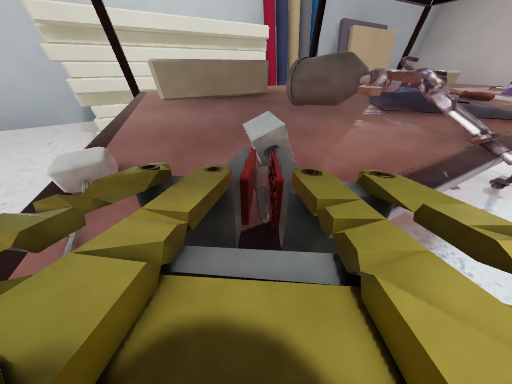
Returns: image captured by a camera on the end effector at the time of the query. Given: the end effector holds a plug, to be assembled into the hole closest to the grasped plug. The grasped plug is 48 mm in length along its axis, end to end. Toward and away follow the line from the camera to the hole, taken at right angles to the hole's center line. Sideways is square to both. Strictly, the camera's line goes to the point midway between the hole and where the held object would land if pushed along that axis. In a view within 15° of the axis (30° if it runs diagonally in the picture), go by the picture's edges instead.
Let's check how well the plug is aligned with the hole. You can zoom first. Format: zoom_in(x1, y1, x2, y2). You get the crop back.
zoom_in(210, 120, 310, 220)
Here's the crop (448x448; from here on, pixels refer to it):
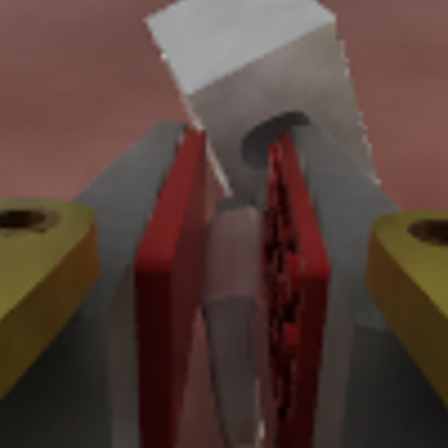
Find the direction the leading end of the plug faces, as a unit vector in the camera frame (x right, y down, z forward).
[0.04, -0.73, 0.68]
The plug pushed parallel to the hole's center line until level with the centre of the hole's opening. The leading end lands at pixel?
(231, 190)
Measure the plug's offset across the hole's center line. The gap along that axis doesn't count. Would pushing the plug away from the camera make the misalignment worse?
Yes
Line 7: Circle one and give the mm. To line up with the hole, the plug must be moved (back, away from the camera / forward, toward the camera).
Forward, toward the camera, 3.3 mm
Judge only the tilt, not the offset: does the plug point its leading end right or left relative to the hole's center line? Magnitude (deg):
right, 17°
